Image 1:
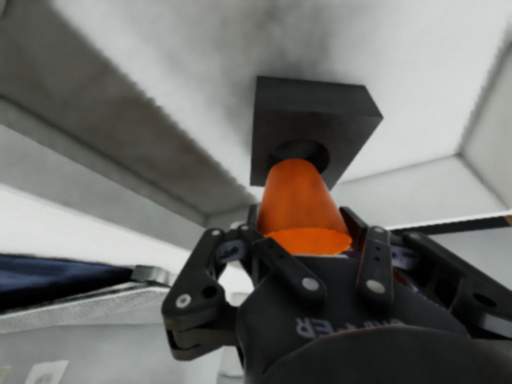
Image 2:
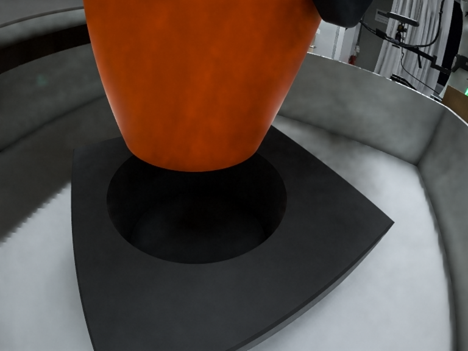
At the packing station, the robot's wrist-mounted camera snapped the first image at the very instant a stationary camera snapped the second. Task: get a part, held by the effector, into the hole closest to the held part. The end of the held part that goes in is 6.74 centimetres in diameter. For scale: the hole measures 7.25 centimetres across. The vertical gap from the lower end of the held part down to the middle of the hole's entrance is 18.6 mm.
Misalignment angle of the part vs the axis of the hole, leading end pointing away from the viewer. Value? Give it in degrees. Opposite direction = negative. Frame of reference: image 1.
1
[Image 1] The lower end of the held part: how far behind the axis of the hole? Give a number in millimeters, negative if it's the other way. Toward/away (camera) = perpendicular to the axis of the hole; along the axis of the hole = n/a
-3.8
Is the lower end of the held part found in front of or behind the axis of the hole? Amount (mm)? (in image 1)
in front, 3.8 mm
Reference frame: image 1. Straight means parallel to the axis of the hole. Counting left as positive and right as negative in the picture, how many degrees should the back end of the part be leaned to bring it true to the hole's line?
2°
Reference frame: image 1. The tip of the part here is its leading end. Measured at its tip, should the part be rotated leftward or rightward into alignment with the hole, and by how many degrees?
Rightward, 2°
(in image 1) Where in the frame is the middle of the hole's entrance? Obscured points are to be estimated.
(296, 164)
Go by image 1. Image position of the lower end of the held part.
(291, 175)
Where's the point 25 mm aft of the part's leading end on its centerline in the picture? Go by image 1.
(294, 193)
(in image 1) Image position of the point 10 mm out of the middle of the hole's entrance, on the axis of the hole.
(297, 170)
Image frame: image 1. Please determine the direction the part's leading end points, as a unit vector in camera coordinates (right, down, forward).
[0.03, -0.81, 0.58]
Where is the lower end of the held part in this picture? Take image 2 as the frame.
(192, 131)
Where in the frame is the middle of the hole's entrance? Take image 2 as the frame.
(196, 182)
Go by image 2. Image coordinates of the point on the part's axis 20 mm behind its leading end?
(195, 80)
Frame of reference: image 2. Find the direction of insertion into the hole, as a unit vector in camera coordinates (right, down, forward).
[-0.10, 0.78, 0.62]
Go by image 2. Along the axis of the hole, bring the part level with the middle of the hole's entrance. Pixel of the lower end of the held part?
(193, 170)
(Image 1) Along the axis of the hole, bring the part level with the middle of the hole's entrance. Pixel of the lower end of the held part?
(290, 162)
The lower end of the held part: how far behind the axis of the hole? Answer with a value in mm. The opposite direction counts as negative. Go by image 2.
7.5
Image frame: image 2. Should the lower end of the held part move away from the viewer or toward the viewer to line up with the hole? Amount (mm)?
toward, 7.5 mm
